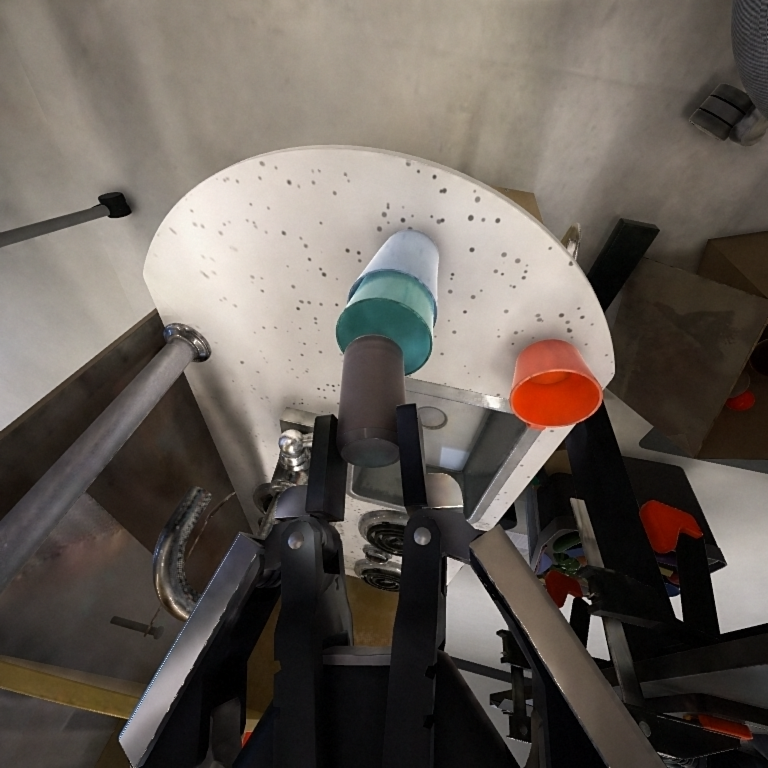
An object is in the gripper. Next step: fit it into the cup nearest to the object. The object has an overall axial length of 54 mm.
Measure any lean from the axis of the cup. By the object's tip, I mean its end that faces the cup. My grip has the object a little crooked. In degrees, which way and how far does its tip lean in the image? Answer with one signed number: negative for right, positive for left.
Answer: 13°

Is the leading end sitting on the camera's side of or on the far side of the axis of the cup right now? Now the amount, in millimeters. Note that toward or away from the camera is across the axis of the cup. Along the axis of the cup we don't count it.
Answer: far side, 1.4 mm

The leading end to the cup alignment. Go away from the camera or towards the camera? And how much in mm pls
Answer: towards, 1.4 mm

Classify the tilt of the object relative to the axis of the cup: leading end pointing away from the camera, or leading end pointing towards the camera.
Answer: towards
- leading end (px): (373, 351)
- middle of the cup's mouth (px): (383, 341)
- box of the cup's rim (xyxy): [337, 300, 429, 375]
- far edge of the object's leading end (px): (368, 368)
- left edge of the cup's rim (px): (338, 325)
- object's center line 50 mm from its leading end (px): (371, 445)
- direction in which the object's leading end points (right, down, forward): [0.00, -0.78, 0.63]
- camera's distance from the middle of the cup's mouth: 17.4 cm
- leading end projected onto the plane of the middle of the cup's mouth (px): (377, 341)
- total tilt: 13°
